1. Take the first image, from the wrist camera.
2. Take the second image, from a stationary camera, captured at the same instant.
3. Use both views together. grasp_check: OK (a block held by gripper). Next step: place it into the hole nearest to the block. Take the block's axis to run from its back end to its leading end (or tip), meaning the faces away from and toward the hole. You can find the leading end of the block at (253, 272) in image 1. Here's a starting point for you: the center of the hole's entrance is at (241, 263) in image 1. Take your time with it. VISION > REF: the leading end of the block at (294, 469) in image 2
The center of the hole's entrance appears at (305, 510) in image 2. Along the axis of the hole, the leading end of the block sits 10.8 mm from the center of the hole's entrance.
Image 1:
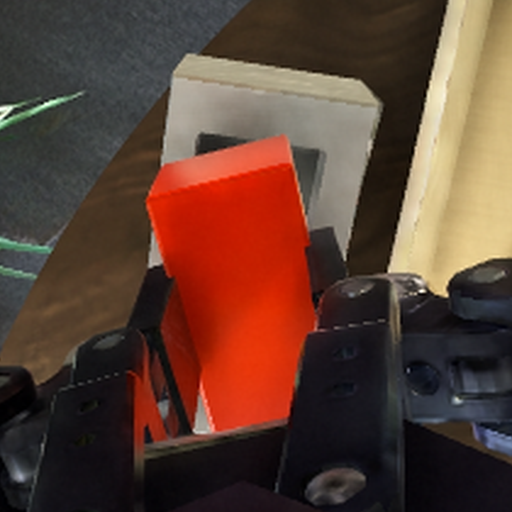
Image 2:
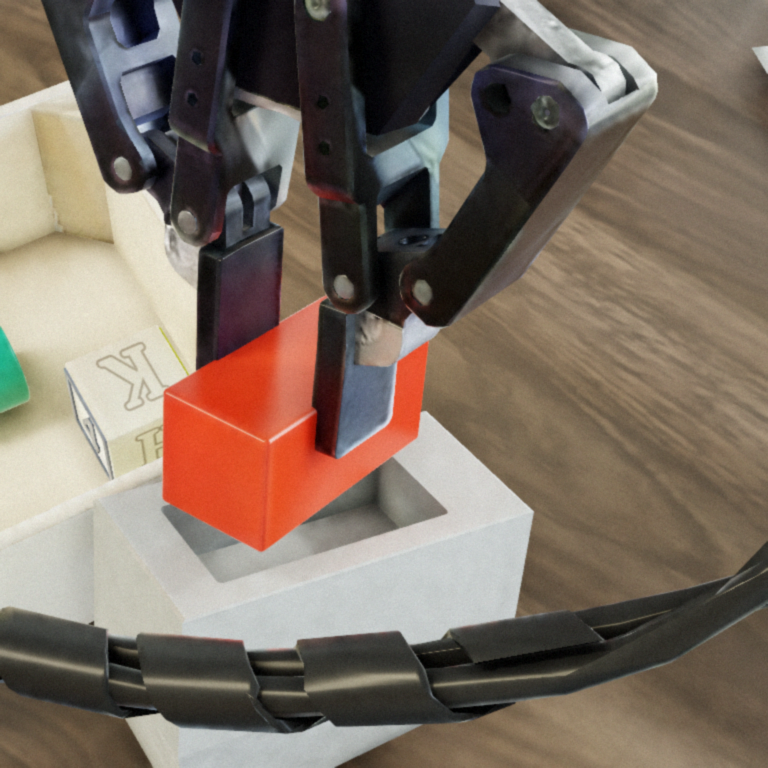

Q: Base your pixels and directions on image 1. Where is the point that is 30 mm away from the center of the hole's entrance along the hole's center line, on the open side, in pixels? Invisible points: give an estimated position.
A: (238, 311)
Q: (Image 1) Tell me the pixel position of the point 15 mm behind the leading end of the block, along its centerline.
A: (252, 295)
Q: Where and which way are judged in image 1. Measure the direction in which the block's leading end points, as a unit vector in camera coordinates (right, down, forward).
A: [0.08, -0.36, 0.93]
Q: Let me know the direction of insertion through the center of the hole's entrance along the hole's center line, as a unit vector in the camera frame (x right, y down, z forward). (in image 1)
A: [0.07, -0.37, 0.93]
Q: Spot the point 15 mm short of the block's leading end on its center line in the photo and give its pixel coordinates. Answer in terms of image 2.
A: (298, 415)
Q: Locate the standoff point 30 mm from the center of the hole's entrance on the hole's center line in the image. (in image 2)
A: (314, 403)
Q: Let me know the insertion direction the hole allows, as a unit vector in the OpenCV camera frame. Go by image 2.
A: [-0.09, 0.84, 0.53]
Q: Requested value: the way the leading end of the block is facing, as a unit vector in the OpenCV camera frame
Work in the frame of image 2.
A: [-0.09, 0.84, 0.54]
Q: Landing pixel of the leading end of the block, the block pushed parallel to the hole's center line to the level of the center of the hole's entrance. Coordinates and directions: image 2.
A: (292, 506)
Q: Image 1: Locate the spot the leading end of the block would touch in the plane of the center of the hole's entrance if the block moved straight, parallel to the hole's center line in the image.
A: (254, 256)
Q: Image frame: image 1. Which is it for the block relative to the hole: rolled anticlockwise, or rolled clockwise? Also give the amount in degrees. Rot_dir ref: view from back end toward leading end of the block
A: 23° anticlockwise
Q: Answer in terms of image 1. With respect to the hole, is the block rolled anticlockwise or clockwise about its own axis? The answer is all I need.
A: Anticlockwise
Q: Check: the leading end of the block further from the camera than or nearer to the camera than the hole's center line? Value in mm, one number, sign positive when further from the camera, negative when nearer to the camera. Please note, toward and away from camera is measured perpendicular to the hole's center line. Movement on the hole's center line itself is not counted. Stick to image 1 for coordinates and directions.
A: -1.9
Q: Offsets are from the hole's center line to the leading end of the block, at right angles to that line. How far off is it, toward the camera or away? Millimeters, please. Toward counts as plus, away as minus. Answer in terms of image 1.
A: +1.9 mm
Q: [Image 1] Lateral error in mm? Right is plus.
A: 3.0 mm
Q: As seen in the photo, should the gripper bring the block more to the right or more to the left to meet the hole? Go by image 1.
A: It should bring it more to the left.
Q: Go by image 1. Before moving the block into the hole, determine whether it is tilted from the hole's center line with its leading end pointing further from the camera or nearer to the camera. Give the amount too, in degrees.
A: 0°
